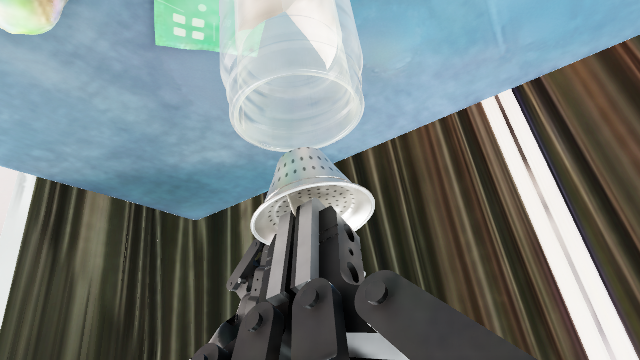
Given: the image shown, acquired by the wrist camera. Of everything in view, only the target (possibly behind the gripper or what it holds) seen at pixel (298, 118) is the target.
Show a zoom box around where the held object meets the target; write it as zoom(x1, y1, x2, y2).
zoom(210, 10, 440, 240)
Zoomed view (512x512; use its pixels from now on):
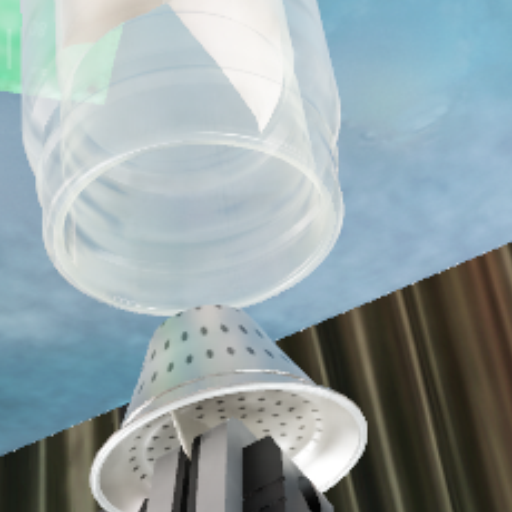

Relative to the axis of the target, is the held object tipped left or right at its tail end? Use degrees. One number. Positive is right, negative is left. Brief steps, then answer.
Leading end at [203, 340]
10 mm back along its center line: [213, 384]
If it were straight, that would be at [209, 388]
The difference has a component of 4.6 px right
At about 5.61 px/mm, that's 4.6 / 5.61 = 0.8 mm
Its tail end leans asin(0.8 / 10) = 5° that way, so its leading end points left
Answer: 5

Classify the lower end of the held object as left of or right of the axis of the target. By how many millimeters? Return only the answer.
left, 0.8 mm

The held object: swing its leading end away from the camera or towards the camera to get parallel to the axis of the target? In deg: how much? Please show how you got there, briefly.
Leading end at [203, 340]
10 mm back along its center line: [213, 384]
If it were straight, that would be at [209, 388]
The difference has a component of 3.5 px towards the camera
At about 2.47 px/mm, that's 3.5 / 2.47 = 1.4 mm
Its tail end leans asin(1.4 / 10) = 8° that way, so its leading end points away from the camera
Answer: towards, 8 deg

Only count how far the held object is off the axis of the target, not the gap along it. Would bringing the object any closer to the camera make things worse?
No

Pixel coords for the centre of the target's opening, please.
[196, 240]

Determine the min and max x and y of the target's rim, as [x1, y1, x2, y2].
[61, 146, 327, 310]

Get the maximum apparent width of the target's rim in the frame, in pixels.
266 px

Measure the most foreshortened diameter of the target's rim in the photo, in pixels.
162 px

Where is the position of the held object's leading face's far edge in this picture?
[208, 373]

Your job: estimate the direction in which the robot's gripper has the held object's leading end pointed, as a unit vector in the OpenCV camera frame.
[-0.20, -0.80, 0.56]

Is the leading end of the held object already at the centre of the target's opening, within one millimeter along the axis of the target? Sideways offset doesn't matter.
no

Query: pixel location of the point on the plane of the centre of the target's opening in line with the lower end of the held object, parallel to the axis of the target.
[195, 263]
